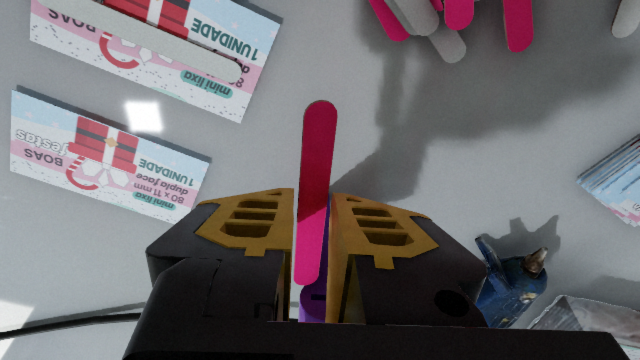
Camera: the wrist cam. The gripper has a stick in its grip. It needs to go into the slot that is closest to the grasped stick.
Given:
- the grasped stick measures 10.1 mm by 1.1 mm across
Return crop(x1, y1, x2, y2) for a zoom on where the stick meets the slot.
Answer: crop(250, 210, 360, 320)
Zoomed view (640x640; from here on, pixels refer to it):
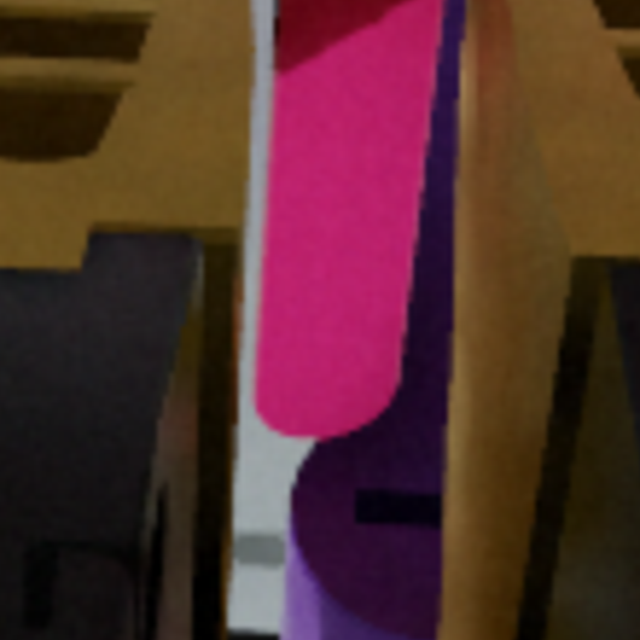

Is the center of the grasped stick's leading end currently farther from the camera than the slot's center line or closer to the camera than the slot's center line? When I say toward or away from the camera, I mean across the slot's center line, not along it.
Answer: Farther

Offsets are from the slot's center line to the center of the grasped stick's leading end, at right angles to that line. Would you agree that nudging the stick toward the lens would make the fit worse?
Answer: No

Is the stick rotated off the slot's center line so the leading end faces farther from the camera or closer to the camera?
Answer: Closer

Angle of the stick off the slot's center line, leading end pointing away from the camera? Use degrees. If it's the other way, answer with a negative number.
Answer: -1.8

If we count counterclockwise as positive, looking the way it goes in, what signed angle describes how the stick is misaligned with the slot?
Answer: 12.2°

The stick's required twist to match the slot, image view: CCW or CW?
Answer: CW

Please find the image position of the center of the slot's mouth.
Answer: (440, 510)

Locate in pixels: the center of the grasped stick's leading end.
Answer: (320, 432)

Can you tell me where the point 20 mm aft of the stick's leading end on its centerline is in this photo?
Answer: (338, 231)

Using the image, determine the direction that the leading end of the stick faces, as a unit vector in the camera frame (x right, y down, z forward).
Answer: [-0.08, 0.80, 0.59]

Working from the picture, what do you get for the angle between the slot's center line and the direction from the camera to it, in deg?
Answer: 36.0

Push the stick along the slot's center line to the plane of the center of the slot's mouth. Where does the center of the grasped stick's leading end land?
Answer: (318, 457)
